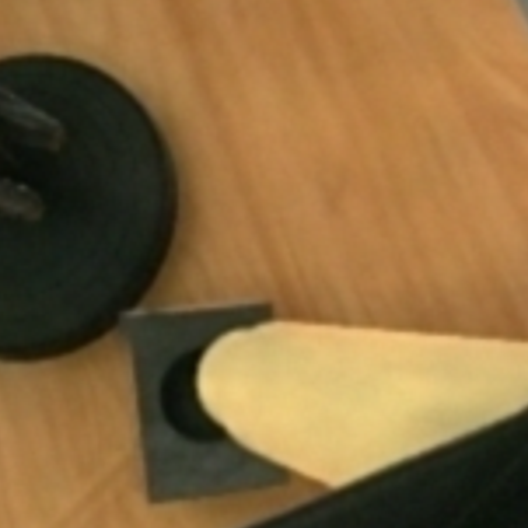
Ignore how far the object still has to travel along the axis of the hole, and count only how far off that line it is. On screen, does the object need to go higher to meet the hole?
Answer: No

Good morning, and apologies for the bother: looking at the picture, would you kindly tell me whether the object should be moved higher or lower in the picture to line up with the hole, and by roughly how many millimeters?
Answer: Lower, by 8.0 mm

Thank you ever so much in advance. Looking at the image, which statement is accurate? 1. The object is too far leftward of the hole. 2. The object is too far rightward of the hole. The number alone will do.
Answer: 2

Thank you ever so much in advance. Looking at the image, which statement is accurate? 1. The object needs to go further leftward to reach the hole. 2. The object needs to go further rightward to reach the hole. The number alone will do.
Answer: 1

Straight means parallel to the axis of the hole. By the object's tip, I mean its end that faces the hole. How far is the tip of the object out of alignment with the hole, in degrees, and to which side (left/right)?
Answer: 10.1 degrees, left

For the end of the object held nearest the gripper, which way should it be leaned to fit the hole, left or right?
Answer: left

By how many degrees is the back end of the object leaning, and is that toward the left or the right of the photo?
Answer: 10.1°, toward the right.
